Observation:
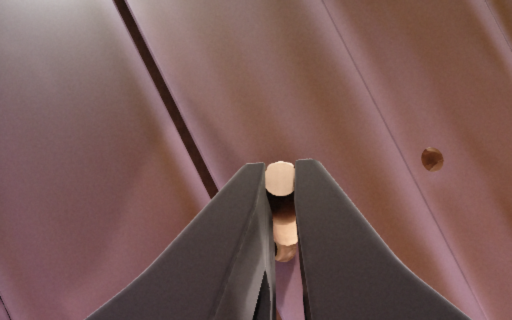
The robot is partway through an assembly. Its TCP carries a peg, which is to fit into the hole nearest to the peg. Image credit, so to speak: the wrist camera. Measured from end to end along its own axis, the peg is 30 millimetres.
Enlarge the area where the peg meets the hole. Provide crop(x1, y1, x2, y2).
crop(200, 130, 390, 320)
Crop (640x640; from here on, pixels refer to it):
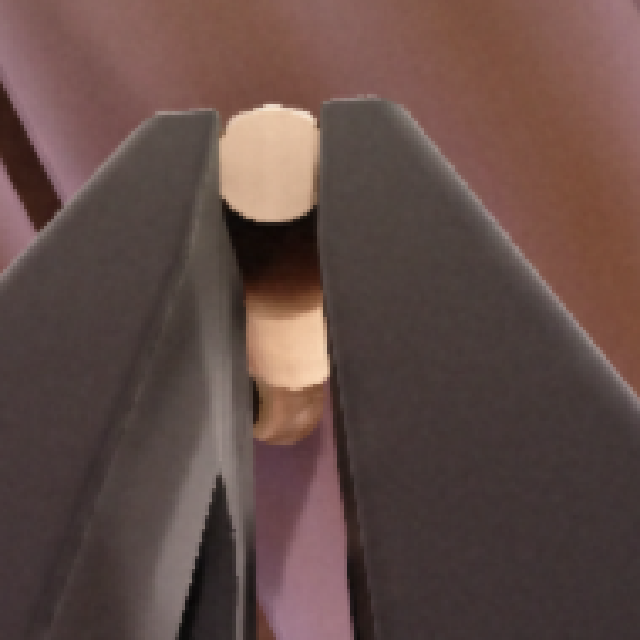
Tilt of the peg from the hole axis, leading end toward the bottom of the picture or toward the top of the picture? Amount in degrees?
down, 13°
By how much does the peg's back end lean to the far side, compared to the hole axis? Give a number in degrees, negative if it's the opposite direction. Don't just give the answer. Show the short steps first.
Leading end at (293, 341)
30 mm back along its center line: (272, 165)
If it were straight, that would be at (533, 297)
The difference has a component of 216.6 px to the near side
At about 23.74 px/mm, that's 216.6 / 23.74 = 9.1 mm
Its back end leans asin(9.1 / 30) = 18° that way, so its leading end points to the far side
So: -18
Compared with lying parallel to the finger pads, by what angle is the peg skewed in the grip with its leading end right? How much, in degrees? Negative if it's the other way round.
-2
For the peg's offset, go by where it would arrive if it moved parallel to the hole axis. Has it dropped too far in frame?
No
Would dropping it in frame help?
Yes
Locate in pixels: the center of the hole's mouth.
(280, 396)
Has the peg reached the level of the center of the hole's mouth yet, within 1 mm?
no
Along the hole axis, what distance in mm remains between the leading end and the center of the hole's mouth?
5.2 mm
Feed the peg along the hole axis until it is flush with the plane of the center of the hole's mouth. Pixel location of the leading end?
(265, 347)
